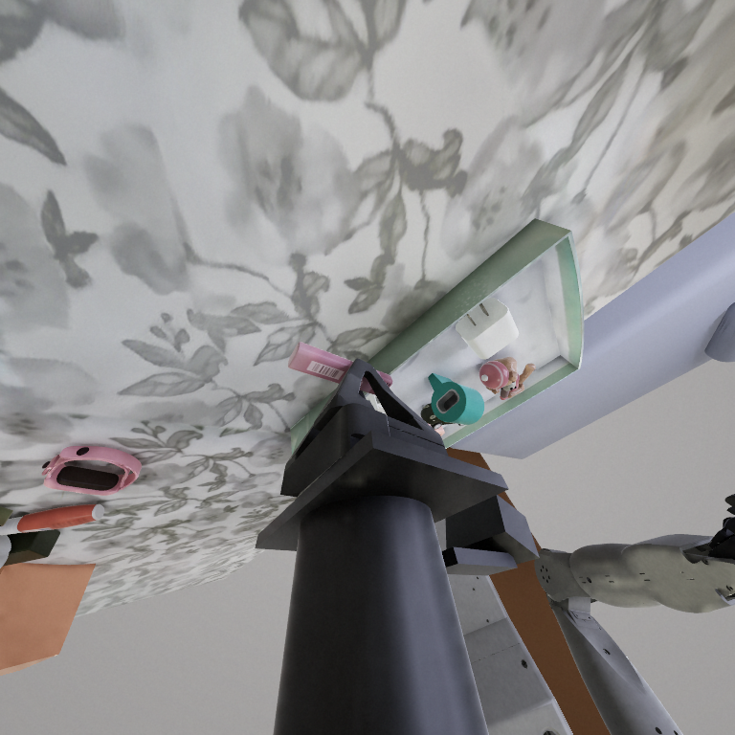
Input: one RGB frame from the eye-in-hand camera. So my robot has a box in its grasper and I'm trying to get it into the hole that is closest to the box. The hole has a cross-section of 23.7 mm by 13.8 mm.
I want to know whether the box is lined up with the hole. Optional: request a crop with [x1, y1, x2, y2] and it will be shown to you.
[270, 280, 500, 510]
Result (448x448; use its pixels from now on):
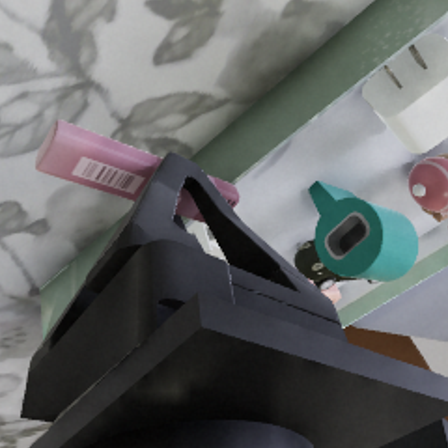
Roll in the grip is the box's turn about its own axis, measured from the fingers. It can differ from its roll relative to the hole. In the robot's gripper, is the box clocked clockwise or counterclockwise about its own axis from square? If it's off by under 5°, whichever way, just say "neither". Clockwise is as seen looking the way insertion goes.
neither
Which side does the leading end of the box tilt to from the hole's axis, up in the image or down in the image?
down
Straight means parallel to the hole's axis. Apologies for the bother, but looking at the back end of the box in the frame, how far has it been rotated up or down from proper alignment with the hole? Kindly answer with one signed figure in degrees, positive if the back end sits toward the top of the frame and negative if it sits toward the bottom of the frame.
+4°
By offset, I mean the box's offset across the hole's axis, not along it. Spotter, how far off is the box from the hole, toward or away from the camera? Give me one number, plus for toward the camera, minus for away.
-2.8 mm
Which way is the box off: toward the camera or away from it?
Away from the camera, 2.8 mm.
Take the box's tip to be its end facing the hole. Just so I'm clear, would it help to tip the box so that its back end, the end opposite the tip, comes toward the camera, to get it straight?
Yes
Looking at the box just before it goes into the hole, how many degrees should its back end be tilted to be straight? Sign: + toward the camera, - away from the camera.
+5°
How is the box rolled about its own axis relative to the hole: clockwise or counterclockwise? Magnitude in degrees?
clockwise, 2°
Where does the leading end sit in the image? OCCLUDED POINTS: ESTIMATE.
(227, 206)
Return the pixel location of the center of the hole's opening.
(346, 235)
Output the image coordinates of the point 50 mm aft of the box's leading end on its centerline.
(123, 171)
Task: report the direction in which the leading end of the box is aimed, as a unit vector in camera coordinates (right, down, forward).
[0.81, 0.31, 0.49]
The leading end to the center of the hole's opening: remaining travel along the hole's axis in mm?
82.4 mm
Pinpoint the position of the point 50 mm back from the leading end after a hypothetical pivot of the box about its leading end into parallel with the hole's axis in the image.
(124, 182)
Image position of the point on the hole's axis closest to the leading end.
(231, 208)
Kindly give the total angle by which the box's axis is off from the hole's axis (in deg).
6°
